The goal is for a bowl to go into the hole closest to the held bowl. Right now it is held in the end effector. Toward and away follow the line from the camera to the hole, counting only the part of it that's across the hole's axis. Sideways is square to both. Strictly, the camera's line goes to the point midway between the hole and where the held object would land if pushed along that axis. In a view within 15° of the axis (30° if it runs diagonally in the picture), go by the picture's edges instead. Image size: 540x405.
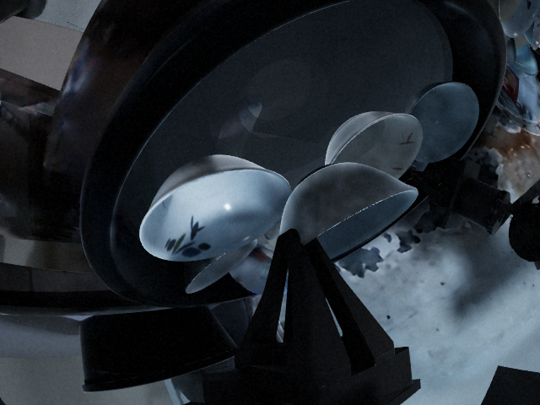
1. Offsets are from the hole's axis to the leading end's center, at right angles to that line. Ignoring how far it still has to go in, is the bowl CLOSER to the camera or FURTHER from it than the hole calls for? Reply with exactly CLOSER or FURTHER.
FURTHER
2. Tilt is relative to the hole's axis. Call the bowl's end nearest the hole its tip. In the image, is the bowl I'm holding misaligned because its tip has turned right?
Yes
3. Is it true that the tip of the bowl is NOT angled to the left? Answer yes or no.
yes
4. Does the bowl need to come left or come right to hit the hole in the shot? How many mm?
Right, 17.2 mm
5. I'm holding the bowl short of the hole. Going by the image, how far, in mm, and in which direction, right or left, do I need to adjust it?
17.2 mm, right
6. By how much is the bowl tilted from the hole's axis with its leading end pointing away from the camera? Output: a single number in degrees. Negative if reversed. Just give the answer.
-2
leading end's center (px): (319, 182)
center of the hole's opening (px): (286, 100)
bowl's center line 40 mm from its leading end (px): (345, 228)
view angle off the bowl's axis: 66 degrees
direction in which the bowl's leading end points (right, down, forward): [-0.38, -0.82, 0.43]
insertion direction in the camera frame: [-0.40, -0.79, 0.46]
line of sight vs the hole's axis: 44 degrees
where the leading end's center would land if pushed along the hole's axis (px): (277, 120)
